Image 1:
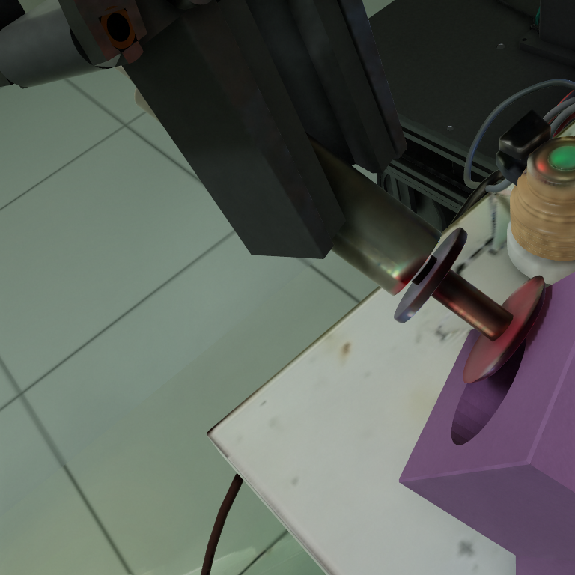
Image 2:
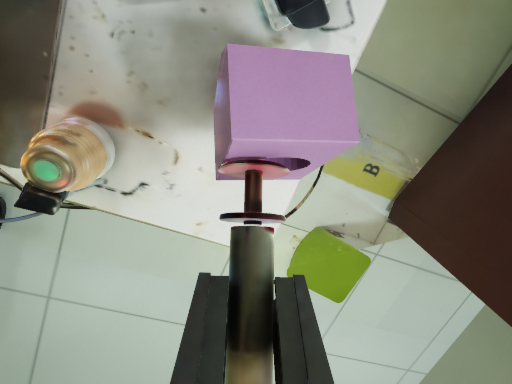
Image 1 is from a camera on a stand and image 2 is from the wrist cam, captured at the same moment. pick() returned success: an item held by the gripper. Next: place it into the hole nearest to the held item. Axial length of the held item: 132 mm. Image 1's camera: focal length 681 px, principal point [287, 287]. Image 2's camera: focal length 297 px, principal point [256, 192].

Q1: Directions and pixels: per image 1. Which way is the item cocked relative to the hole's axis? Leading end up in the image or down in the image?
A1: Down

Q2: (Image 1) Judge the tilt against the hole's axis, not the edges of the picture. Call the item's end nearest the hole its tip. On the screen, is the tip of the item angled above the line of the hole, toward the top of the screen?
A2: No

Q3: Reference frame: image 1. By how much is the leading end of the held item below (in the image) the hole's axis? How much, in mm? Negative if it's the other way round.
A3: -13.2

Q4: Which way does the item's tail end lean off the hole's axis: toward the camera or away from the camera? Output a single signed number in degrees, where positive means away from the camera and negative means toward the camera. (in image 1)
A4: 2

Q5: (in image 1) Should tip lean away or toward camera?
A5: away
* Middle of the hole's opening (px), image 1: [487, 383]
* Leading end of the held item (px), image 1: [509, 333]
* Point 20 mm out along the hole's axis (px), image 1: [419, 340]
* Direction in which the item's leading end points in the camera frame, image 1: [0.80, 0.60, -0.02]
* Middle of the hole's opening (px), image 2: [275, 165]
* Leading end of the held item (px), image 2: [254, 166]
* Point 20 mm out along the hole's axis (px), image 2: [278, 205]
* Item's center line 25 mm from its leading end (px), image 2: [252, 220]
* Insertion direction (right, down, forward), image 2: [-0.06, -0.98, 0.17]
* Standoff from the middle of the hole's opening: 2.0 mm
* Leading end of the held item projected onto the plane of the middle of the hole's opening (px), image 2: [253, 162]
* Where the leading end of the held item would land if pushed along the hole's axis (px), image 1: [516, 338]

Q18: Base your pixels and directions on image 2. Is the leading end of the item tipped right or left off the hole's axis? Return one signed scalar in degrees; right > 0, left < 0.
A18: 5

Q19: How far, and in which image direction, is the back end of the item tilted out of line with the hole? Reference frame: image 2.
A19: 5° to the left
